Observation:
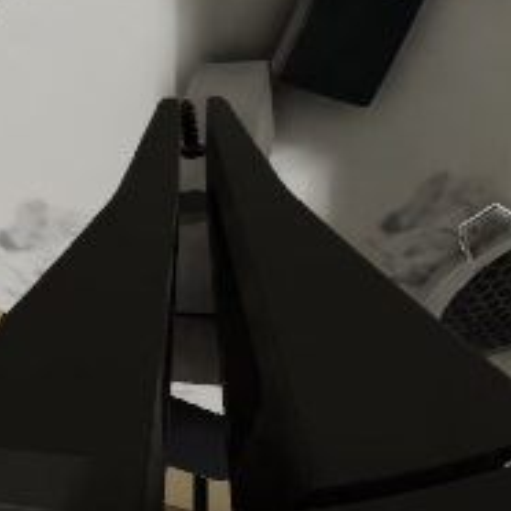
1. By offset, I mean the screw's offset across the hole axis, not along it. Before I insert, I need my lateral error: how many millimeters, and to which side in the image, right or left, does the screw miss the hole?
3 mm, right
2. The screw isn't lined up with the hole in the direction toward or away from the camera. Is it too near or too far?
Too near
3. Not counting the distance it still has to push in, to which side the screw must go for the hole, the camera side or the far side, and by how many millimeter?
To the far side, 7 mm.
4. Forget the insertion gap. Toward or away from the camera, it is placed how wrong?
Too much toward the camera
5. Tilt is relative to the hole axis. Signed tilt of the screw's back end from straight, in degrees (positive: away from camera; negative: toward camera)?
+20°
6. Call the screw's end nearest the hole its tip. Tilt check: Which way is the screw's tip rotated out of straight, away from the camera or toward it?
The tip is rotated 20° toward the camera.
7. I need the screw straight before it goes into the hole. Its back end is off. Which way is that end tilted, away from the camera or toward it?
Away from the camera.
